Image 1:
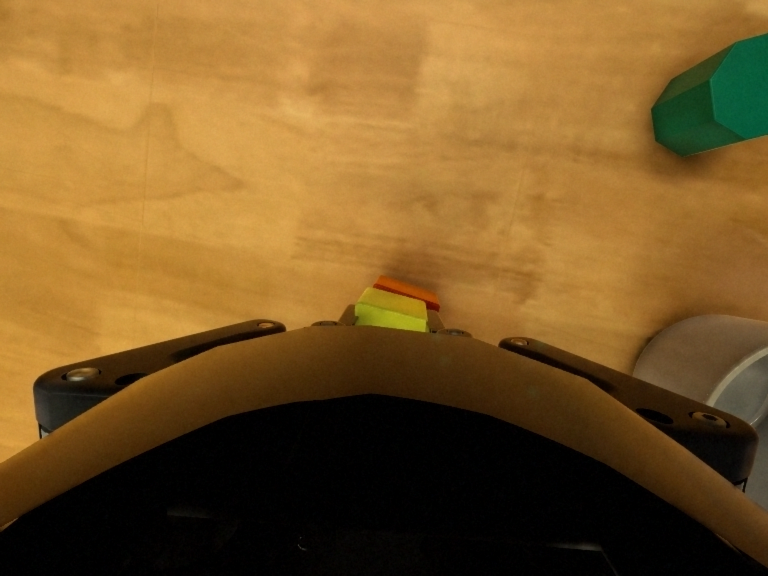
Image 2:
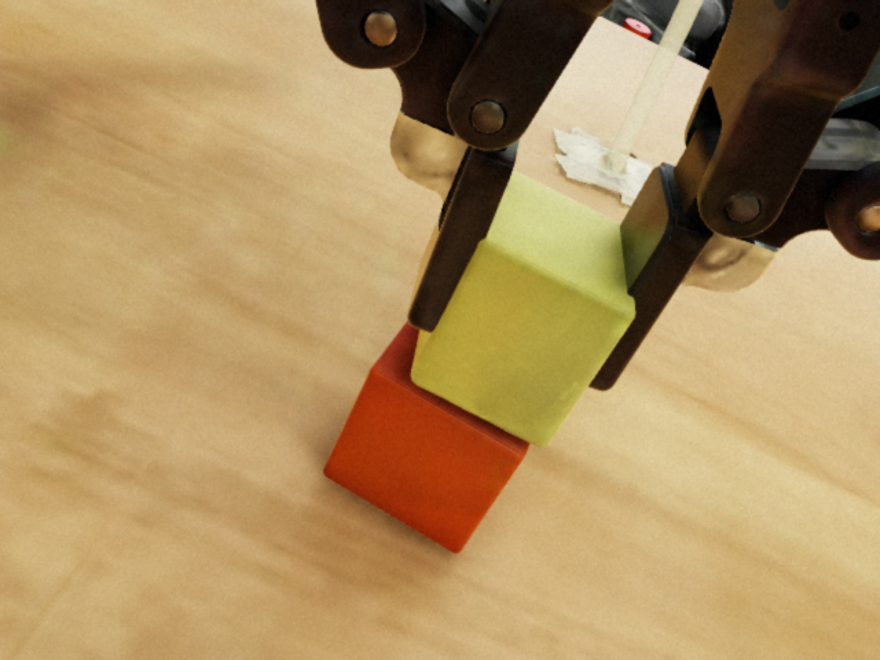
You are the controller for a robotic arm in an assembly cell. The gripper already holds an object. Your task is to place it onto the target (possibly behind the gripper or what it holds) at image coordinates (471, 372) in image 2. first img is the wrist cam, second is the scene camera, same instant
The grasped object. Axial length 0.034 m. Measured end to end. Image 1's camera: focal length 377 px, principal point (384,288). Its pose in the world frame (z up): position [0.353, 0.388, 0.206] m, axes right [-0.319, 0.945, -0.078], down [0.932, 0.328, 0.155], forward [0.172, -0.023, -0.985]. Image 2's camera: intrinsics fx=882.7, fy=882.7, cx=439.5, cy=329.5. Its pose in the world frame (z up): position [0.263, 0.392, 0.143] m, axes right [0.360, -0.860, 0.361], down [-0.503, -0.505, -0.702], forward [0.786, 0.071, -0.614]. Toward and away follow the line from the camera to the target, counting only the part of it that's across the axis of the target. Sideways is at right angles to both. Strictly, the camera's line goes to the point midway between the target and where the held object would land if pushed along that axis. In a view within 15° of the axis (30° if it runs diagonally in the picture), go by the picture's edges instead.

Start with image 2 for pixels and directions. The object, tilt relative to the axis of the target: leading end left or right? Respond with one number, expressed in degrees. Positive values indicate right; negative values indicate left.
1
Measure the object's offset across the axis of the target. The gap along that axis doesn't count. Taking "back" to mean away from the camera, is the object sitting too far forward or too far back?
too far back
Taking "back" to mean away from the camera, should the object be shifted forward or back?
forward
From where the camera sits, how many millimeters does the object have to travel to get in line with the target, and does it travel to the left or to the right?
1.5 mm, to the left
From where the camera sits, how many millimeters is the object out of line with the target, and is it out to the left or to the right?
1.5 mm, to the right
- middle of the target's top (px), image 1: (397,322)
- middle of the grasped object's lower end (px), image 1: (394,323)
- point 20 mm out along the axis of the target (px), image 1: (395,333)
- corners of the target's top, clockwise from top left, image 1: (374,282), (441,305), (420,361), (355,338)
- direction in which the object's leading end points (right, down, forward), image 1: [0.07, -0.17, 0.98]
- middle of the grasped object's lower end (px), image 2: (482,368)
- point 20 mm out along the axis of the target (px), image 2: (514,297)
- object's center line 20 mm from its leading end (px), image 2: (524,292)
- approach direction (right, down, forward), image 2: [-0.36, 0.70, 0.61]
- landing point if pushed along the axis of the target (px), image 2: (479,373)
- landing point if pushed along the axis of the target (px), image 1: (394,322)
